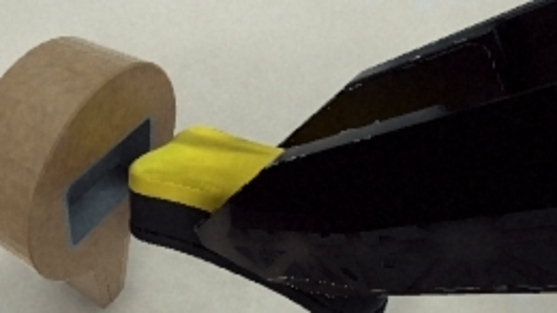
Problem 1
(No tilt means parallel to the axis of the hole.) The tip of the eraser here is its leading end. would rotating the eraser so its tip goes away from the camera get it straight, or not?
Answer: no
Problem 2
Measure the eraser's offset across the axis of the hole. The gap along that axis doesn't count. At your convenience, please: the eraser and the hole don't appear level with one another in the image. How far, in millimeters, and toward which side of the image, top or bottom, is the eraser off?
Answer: Toward the top, 7 mm
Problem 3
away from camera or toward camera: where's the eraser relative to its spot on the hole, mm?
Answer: away from camera, 11 mm
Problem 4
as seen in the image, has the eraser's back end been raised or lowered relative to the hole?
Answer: it's been raised.
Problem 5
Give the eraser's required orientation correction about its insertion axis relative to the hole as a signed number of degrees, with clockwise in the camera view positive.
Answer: -11°
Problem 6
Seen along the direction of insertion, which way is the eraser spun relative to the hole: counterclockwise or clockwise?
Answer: It's spun clockwise.
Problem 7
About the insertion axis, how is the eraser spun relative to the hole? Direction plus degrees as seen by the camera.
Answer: CW 11°
